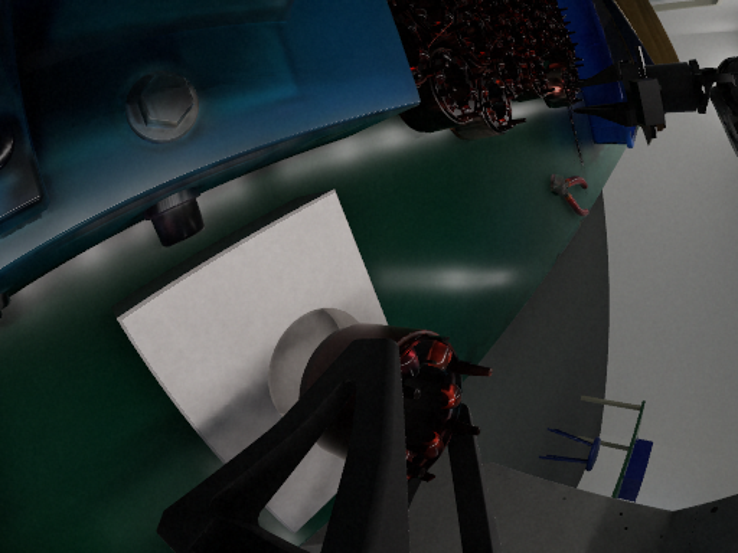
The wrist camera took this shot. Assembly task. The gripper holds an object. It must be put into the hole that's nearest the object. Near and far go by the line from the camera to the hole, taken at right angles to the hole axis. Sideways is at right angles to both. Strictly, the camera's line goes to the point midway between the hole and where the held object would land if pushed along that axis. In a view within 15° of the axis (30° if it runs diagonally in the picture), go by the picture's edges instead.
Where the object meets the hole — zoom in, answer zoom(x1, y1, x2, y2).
zoom(170, 170, 490, 490)
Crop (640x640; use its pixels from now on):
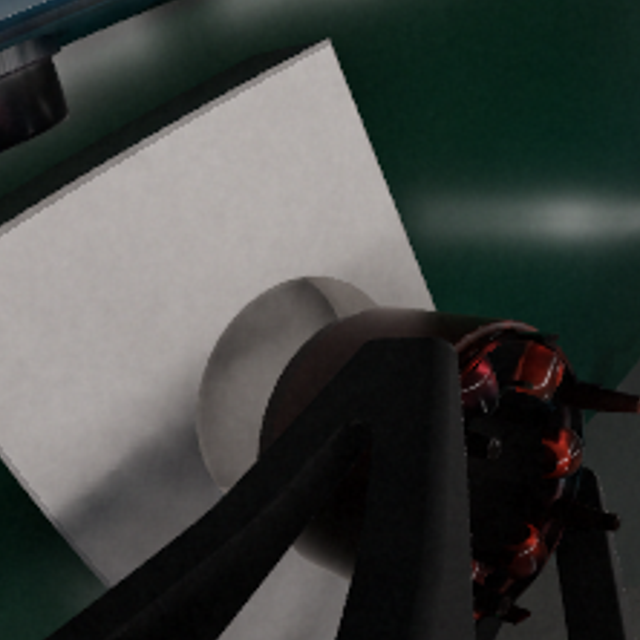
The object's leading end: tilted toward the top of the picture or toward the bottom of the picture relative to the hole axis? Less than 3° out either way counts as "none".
down
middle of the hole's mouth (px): (308, 401)
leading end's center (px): (360, 438)
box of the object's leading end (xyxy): [258, 313, 442, 556]
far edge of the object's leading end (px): (433, 465)
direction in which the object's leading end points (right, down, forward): [-0.73, 0.00, 0.68]
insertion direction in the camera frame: [-0.68, -0.05, 0.73]
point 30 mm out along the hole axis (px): (414, 442)
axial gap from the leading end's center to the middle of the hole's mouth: 17 mm
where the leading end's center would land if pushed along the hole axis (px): (303, 414)
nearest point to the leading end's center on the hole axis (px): (365, 423)
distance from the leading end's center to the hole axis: 3 mm
